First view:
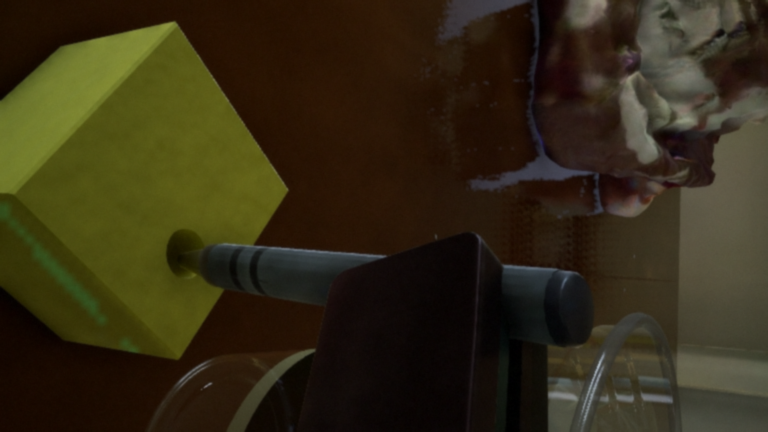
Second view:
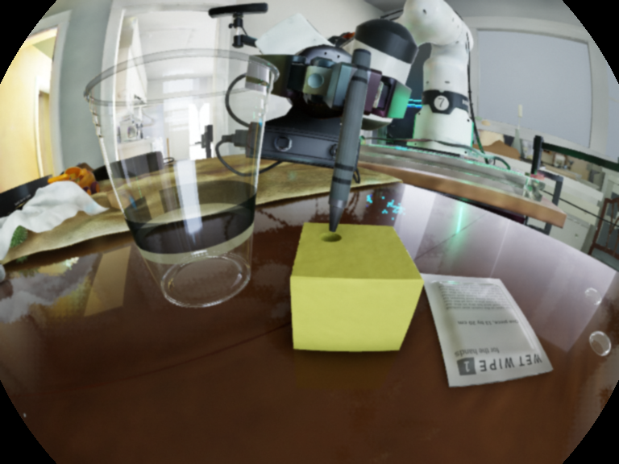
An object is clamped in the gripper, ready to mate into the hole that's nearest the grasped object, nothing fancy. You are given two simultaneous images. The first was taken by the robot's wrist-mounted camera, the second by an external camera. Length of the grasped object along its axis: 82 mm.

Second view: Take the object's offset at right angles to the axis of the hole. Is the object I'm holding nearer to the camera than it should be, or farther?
It's farther than it should be.
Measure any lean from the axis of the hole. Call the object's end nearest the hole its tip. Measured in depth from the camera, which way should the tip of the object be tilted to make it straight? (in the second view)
Away from the camera
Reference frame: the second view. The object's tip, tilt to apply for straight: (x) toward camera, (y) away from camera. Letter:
y
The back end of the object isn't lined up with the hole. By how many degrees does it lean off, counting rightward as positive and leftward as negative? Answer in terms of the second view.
+8°
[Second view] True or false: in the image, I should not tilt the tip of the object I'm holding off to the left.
True
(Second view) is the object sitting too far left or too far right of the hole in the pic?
too far right
